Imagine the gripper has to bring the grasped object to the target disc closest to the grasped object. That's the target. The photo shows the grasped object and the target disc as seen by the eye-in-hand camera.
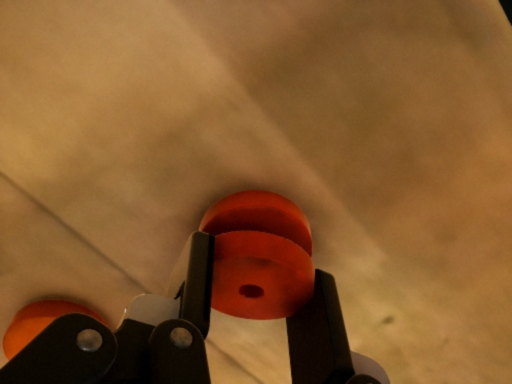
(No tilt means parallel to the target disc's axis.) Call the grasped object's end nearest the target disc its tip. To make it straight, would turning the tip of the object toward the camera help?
No
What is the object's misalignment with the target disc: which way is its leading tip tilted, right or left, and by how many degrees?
Right, 7 degrees
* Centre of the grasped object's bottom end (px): [254, 265]
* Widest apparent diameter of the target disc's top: 116 px
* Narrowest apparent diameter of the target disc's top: 90 px
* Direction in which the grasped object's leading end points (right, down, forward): [0.10, -0.75, 0.65]
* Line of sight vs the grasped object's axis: 57 degrees
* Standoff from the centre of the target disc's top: 6.4 mm
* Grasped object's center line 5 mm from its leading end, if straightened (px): [254, 276]
